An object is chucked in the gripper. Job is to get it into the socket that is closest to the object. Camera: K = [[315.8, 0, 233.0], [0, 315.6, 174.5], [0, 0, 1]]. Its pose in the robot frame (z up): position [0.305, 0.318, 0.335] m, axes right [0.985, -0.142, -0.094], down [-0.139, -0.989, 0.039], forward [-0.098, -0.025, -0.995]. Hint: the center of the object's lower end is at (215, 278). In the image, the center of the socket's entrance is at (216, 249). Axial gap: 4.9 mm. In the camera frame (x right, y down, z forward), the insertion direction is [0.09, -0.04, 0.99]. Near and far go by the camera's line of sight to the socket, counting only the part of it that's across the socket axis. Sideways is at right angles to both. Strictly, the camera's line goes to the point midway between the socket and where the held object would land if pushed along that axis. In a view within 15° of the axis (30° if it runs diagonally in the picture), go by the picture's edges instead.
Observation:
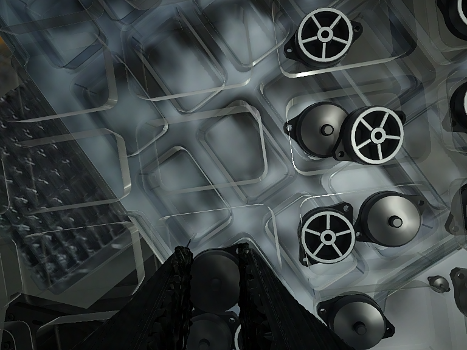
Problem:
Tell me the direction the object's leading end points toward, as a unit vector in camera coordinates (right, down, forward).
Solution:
[-0.06, 0.09, 0.99]
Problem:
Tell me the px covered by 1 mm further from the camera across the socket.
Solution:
2.9
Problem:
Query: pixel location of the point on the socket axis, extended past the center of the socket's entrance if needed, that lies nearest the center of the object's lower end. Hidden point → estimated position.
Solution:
(214, 253)
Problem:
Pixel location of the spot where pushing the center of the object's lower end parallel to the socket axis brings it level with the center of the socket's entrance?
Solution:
(217, 272)
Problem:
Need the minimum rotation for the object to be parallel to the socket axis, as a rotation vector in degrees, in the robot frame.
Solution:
[6, -10, 0]
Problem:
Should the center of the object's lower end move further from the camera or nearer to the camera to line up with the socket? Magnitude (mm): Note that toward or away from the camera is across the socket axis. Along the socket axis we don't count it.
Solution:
Nearer, 7.0 mm
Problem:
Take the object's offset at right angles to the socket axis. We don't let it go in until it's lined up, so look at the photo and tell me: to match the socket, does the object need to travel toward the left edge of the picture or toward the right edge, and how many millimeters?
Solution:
Toward the left edge, 3.7 mm
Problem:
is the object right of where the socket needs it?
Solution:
yes
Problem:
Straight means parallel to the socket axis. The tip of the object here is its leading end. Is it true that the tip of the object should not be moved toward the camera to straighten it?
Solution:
No
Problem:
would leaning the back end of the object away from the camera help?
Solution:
yes
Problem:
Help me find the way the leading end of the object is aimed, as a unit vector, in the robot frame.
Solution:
[-0.17, -0.11, -0.98]
